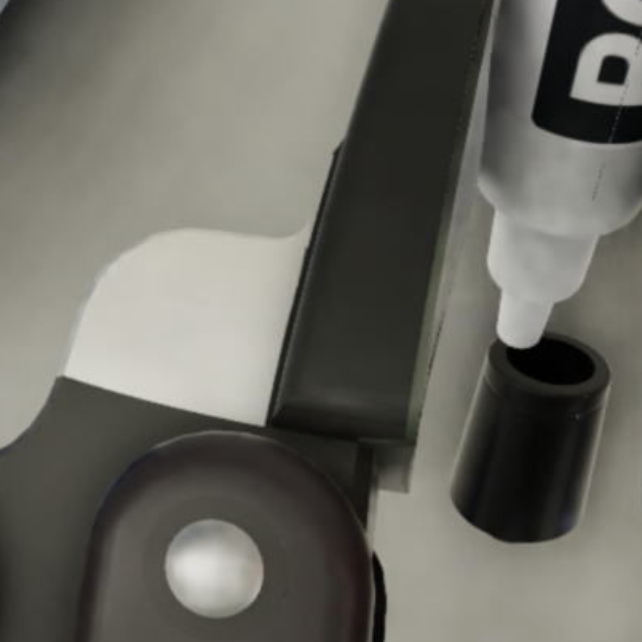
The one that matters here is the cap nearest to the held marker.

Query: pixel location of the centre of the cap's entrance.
[550, 360]
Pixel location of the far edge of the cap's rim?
[554, 339]
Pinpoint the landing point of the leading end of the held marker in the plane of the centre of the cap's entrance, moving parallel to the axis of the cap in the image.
[512, 358]
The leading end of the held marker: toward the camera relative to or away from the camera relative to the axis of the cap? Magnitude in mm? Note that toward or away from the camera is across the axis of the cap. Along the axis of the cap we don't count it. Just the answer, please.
Toward, 2 mm
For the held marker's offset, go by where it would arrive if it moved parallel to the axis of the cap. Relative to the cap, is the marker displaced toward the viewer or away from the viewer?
Toward the viewer
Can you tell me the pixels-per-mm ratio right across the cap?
8.3
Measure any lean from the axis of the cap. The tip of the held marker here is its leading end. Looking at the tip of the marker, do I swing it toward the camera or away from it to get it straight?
Toward
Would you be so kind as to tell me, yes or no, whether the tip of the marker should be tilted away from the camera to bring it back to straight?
No
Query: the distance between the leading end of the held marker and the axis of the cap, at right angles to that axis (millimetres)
5 mm
